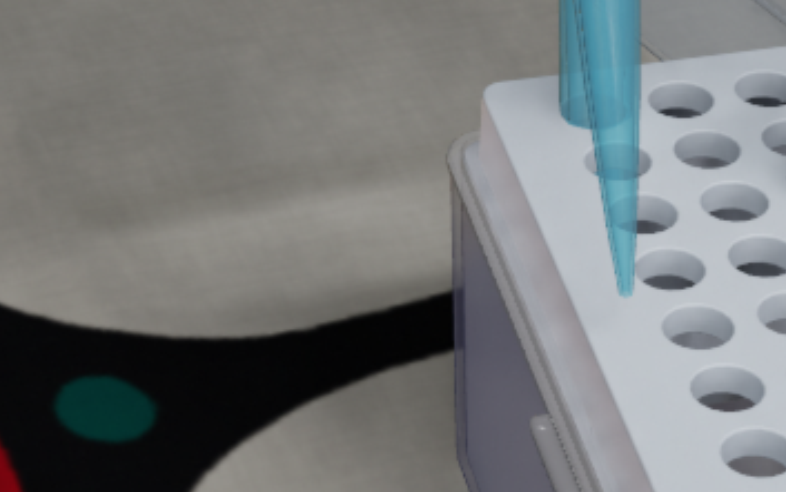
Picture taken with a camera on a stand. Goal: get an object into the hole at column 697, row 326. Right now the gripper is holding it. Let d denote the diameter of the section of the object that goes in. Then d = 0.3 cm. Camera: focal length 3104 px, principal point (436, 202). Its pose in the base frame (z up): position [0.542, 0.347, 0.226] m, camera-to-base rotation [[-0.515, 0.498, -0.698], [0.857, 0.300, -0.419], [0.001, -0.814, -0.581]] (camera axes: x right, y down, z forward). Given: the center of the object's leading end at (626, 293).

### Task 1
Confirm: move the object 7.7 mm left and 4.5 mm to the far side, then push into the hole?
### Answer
Not yet. That move goes the wrong way. Swing the object's upper end 5° right and 2° to the far side, pivoting on its bottom. Shift the object 7.7 mm right and 4.5 mm to the far side. Then slide it straight in.
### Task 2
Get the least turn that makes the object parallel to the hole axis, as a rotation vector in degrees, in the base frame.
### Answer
[-3, -4, 0]
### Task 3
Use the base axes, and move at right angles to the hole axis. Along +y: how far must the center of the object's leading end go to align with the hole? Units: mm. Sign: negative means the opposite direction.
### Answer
5.0
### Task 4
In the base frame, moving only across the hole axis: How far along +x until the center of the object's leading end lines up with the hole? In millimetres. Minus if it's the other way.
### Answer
-7.4
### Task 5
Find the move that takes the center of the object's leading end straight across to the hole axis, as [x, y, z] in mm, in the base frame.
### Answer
[-7.4, 5.0, 0.0]
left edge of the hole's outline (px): (661, 324)
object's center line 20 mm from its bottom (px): (615, 137)
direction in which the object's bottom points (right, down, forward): [0.09, 0.79, 0.61]
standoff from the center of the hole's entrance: 7.3 mm
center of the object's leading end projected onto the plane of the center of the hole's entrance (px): (623, 348)
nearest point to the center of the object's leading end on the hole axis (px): (701, 271)
